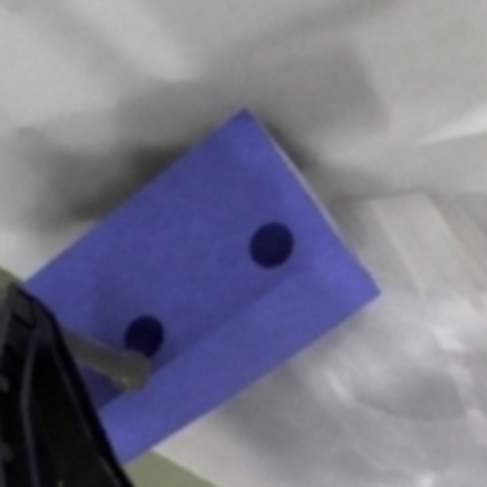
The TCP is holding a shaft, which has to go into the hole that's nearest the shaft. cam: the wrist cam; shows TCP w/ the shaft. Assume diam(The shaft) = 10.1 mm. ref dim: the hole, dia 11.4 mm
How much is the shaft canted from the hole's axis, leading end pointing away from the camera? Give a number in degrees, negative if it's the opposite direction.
-2
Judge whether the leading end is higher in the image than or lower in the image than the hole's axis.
lower
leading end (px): [133, 373]
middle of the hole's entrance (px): [143, 337]
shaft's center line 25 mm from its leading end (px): [75, 346]
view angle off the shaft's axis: 34°
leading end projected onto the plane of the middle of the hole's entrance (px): [135, 374]
